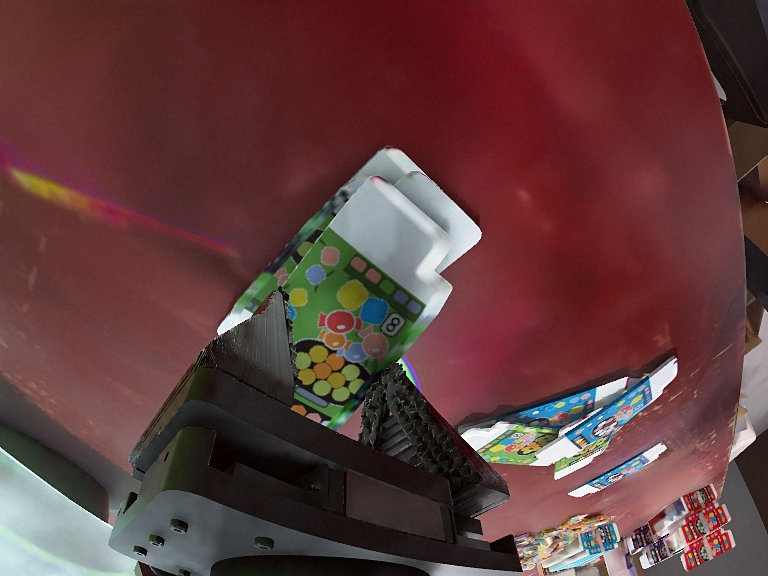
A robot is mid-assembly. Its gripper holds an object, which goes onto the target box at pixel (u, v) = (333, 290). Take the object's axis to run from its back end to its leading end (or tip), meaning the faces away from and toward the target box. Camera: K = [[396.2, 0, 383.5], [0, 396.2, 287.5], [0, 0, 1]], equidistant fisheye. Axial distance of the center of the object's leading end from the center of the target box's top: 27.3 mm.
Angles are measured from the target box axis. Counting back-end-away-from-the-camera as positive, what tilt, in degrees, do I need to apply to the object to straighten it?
20 degrees

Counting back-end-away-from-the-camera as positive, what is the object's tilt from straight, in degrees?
-20 degrees

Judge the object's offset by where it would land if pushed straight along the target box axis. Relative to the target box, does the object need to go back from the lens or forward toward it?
Forward toward the lens, 6.4 mm.

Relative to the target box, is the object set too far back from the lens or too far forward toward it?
Too far back from the lens, 6.4 mm.

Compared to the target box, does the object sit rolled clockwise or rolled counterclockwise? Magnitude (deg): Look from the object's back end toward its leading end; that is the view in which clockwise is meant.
0 deg

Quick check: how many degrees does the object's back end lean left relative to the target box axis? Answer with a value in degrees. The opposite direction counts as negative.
-9

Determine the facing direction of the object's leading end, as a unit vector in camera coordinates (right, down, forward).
[-0.27, -0.32, 0.91]

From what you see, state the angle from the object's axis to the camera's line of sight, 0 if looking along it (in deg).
28 deg

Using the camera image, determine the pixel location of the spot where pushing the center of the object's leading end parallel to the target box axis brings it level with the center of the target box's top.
[330, 301]
